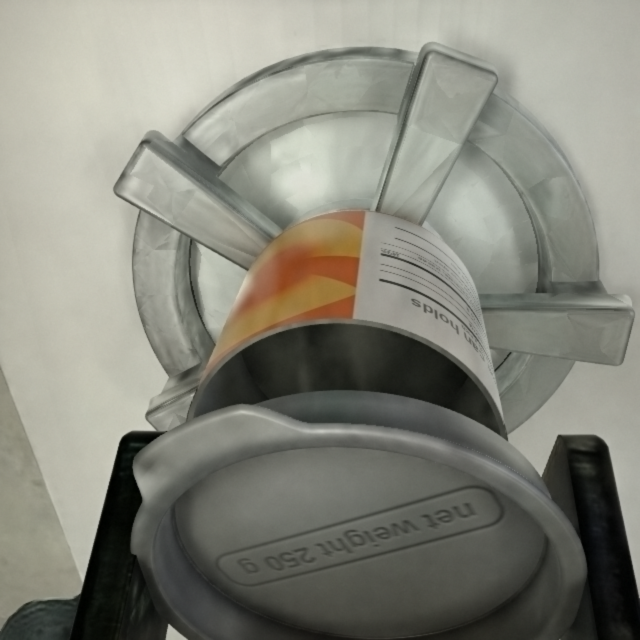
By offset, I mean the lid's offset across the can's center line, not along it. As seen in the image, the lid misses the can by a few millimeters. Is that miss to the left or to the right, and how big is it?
To the right, 3.3 mm
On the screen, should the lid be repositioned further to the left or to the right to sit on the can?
It should be repositioned further to the left.
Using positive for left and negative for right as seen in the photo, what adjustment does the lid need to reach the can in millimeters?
+3.3 mm
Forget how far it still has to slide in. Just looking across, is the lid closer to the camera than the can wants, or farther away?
closer
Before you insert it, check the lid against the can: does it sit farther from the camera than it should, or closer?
Closer
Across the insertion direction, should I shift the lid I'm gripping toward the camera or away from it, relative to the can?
I should shift it away from the camera.
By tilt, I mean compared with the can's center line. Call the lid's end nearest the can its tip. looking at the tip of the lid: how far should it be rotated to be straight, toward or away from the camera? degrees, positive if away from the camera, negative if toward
+8°
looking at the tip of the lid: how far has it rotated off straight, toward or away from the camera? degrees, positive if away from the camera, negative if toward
-8°
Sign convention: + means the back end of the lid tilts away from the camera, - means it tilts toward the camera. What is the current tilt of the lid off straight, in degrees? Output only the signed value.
+8
